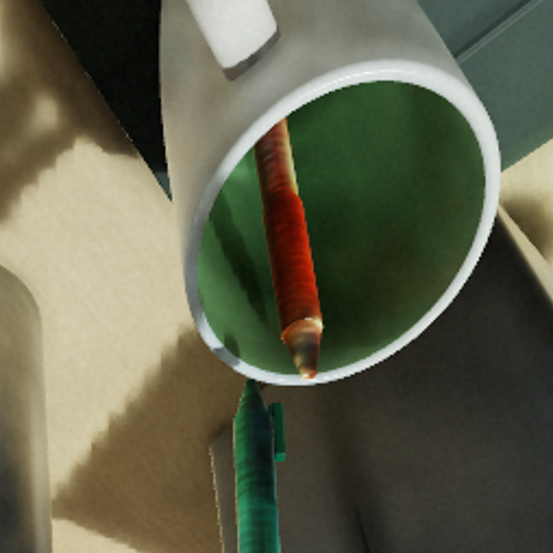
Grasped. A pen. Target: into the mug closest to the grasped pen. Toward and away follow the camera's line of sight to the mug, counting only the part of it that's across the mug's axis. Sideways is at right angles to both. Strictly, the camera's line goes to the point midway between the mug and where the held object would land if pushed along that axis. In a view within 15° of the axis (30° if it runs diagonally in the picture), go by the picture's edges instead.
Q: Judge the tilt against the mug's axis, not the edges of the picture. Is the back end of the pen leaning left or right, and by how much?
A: Left, 8°
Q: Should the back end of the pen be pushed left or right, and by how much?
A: Right, 8°
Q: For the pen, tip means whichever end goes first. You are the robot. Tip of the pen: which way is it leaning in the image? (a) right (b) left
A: a
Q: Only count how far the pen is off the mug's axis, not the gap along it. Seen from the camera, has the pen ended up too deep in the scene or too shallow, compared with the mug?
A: Too deep
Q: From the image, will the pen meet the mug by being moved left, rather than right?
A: No
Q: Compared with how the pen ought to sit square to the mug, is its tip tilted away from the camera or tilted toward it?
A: Toward it
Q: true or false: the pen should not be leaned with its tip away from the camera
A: false
